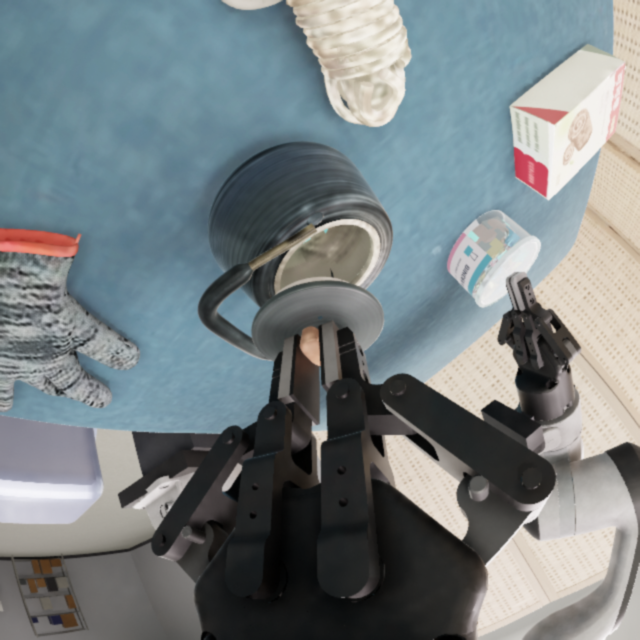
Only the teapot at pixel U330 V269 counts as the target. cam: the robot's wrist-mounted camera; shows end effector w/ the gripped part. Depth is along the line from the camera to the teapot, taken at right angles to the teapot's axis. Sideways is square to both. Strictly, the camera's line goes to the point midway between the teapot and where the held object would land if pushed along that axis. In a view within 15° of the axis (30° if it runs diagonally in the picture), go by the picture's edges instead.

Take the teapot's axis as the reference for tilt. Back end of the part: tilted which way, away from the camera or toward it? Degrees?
Toward the camera, 11°
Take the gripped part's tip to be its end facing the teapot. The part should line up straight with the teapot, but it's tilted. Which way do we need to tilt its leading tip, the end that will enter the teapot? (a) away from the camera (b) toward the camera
b
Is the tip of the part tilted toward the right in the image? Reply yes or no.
yes
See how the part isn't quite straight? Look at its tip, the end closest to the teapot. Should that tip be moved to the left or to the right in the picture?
Left
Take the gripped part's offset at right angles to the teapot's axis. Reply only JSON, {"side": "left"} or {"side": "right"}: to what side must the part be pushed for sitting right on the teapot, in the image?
{"side": "right"}
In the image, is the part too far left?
Yes
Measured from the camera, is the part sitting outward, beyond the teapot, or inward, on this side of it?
Outward
